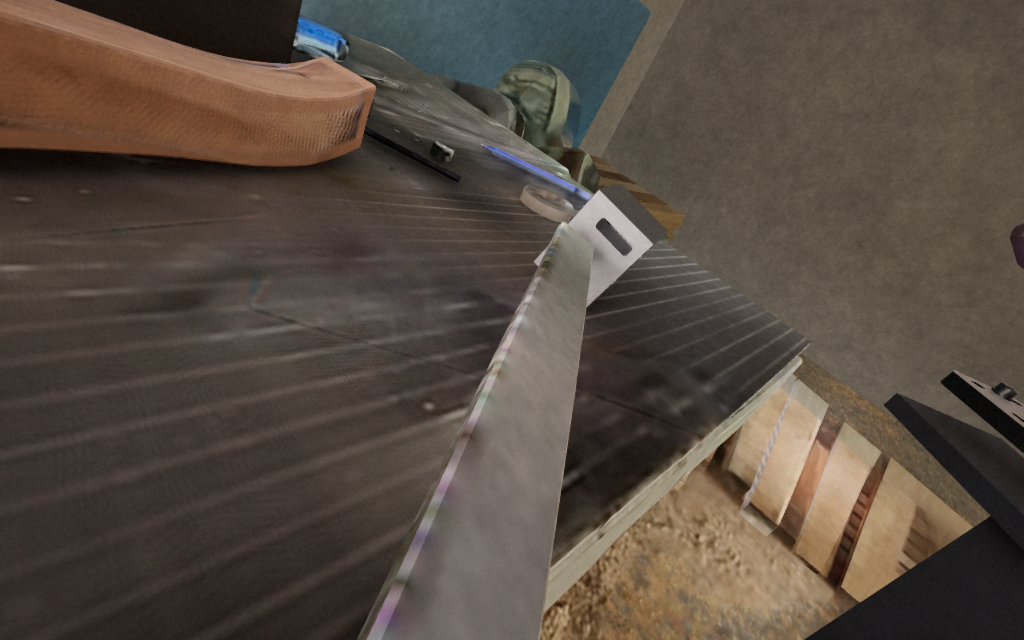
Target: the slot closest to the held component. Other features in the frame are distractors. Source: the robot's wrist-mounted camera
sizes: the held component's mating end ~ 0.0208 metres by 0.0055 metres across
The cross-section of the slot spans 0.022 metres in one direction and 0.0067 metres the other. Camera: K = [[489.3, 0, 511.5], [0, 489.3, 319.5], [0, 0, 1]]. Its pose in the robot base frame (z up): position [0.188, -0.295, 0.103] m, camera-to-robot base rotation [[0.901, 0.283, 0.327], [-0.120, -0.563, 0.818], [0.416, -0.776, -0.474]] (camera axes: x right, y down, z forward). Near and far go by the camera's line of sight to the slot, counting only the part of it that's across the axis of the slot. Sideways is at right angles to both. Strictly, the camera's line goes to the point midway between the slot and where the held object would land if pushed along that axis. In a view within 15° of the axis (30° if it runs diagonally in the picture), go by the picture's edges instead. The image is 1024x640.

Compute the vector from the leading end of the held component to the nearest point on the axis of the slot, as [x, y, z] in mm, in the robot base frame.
[11.4, -8.1, 6.6]
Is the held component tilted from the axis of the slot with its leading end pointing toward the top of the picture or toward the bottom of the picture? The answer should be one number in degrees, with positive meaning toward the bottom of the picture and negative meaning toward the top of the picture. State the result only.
-11
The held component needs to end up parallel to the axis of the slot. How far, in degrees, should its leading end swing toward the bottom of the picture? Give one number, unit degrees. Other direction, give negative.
11
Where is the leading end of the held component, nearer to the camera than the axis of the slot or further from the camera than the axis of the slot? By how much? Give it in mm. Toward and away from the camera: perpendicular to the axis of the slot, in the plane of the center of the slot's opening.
12.9 mm further
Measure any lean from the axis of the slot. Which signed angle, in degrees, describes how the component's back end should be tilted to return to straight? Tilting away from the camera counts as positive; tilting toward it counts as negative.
+10°
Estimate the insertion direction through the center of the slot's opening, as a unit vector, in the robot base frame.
[0.58, 0.81, 0.00]
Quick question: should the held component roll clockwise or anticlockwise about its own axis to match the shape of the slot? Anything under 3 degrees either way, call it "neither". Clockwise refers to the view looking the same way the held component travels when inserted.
neither
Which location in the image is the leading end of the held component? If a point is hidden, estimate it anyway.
(576, 237)
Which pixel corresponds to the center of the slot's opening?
(613, 237)
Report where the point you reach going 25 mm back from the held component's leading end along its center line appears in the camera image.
(572, 250)
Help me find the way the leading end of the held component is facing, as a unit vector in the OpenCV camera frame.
[0.18, -0.39, 0.90]
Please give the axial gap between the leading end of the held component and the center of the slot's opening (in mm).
12.6
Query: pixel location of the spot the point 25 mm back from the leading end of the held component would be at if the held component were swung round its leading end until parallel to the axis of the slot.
(558, 245)
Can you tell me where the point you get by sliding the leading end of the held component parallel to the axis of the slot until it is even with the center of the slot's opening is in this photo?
(584, 233)
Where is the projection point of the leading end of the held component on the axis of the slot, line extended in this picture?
(607, 240)
